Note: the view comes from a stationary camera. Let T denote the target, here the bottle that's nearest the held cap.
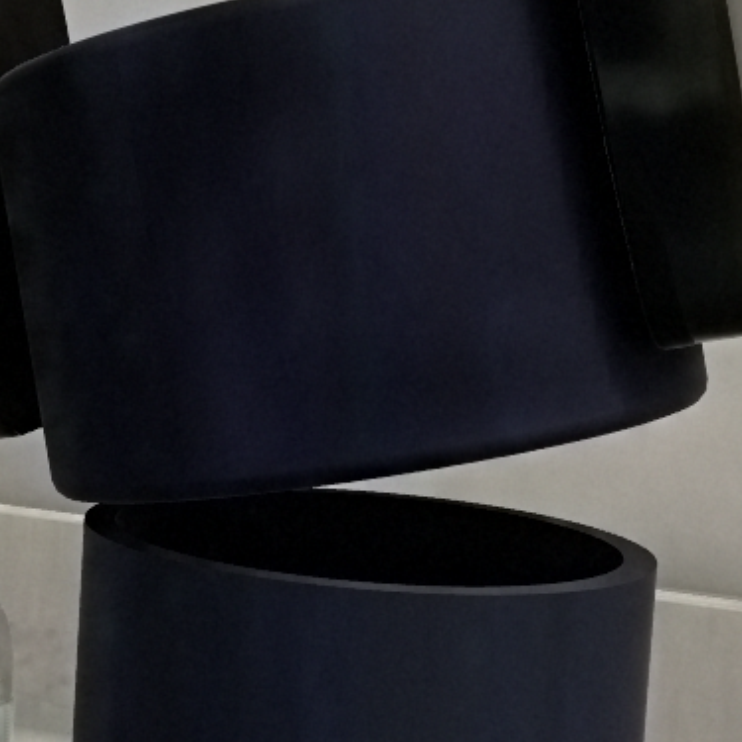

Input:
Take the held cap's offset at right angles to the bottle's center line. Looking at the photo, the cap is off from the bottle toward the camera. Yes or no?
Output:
No
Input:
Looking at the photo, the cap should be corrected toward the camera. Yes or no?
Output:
Yes
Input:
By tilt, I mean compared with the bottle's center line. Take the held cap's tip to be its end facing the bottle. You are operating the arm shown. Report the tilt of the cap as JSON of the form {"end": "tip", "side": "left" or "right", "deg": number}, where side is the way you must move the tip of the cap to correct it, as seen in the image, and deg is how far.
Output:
{"end": "tip", "side": "left", "deg": 13}
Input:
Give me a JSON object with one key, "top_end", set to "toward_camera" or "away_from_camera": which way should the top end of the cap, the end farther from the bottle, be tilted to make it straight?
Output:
{"top_end": "toward_camera"}
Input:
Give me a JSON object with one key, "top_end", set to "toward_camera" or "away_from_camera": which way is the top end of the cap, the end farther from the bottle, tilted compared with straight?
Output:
{"top_end": "away_from_camera"}
